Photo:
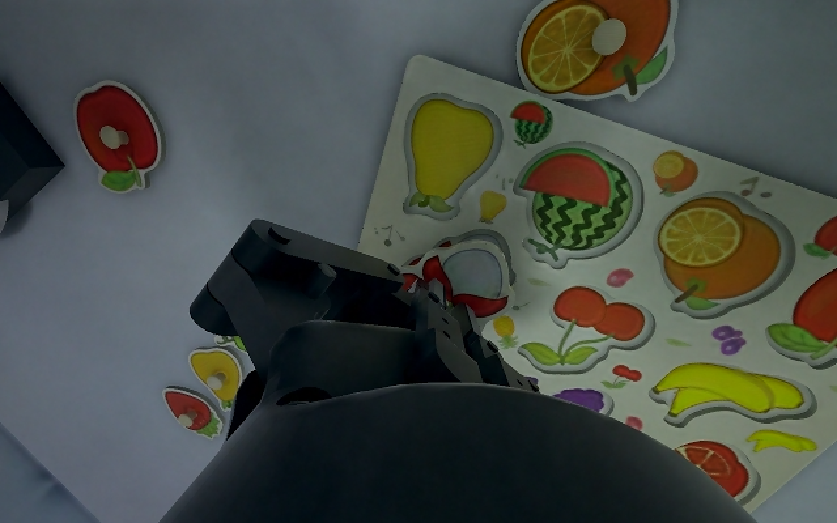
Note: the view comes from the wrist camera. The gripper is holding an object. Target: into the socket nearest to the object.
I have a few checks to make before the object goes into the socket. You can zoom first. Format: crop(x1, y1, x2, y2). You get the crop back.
crop(320, 150, 560, 390)
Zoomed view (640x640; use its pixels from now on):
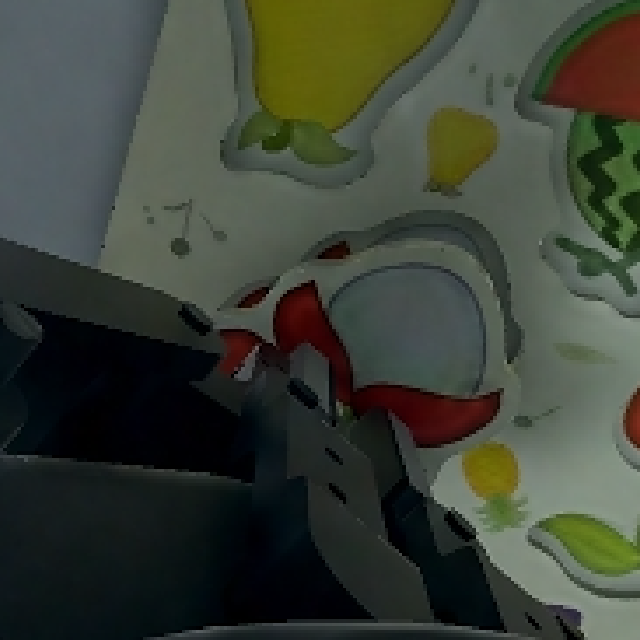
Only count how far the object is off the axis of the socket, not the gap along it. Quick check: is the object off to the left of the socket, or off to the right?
It's off to the left.
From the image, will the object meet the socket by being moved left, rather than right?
No
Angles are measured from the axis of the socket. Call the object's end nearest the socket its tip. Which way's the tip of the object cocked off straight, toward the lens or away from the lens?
Toward
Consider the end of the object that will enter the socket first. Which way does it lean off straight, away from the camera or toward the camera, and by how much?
Toward the camera, 4.3°
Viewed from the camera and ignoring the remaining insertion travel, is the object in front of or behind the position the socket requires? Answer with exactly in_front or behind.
in_front
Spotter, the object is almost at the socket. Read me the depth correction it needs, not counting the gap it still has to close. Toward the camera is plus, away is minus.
-2.7 mm
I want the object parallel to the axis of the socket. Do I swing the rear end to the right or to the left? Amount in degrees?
right, 2.4°
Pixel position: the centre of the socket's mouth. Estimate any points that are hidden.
(363, 357)
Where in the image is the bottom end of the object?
(340, 396)
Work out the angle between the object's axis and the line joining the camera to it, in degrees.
31.7°
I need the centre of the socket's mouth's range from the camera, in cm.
19.8 cm
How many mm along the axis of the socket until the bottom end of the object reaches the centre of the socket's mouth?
26.3 mm
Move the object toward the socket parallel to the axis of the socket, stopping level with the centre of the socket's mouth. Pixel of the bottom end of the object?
(353, 344)
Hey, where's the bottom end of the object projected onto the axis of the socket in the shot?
(352, 412)
